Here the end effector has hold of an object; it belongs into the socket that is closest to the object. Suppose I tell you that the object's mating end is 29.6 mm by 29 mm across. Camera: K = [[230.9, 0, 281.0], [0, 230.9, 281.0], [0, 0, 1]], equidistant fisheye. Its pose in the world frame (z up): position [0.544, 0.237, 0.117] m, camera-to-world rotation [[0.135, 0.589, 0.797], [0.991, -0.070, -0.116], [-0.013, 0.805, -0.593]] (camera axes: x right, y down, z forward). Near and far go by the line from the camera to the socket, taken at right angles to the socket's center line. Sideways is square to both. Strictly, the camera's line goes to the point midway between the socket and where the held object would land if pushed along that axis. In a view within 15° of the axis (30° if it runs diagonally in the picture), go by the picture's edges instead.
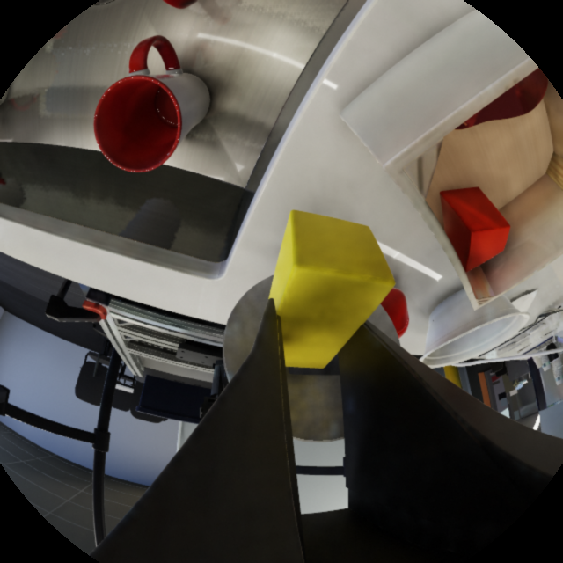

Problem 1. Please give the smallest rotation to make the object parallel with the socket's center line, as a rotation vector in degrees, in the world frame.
[2, 6, 3]
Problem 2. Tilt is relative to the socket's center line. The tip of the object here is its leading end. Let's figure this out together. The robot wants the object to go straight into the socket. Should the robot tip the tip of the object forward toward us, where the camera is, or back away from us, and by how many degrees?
Back away from us, 7 degrees.
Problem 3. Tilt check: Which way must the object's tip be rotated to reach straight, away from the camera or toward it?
The tip must be rotated 7° away from the camera.
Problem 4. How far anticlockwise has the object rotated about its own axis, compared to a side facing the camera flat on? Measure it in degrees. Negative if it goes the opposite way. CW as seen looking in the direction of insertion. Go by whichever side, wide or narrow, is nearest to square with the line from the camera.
24
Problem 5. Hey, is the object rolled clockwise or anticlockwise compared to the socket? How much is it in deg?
0°
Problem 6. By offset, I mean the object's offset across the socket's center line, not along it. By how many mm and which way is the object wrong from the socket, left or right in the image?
12.8 mm left
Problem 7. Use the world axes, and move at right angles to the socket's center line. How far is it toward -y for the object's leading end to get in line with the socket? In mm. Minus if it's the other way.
-14.5
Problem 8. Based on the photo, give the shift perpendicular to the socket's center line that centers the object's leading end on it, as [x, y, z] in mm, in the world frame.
[3.9, 14.5, -0.1]
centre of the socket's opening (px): (321, 344)
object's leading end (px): (293, 339)
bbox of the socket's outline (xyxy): [288, 313, 353, 374]
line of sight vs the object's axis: 31°
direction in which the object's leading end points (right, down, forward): [-0.19, 0.66, 0.72]
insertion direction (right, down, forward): [-0.13, 0.59, 0.80]
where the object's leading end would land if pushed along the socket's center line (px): (291, 343)
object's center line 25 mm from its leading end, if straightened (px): (304, 315)
